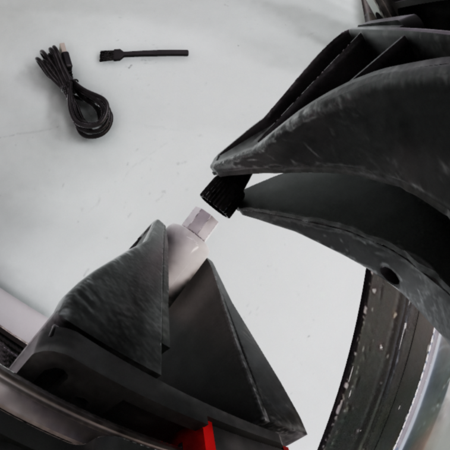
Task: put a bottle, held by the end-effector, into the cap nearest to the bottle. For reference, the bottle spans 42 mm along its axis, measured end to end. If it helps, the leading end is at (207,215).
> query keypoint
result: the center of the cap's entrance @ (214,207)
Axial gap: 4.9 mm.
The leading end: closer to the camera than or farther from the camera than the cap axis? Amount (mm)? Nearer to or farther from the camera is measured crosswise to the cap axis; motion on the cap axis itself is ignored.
Can't tell exactly from this view: somewhere between 13 mm closer and 6 mm farther. I'd look again from closer, or from another side.
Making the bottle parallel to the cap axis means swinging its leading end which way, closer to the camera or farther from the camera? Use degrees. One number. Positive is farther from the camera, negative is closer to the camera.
-7
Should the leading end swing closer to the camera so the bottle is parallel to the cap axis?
Yes
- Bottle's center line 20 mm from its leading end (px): (177,255)
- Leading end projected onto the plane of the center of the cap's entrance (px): (214,206)
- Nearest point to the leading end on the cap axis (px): (207,216)
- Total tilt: 7°
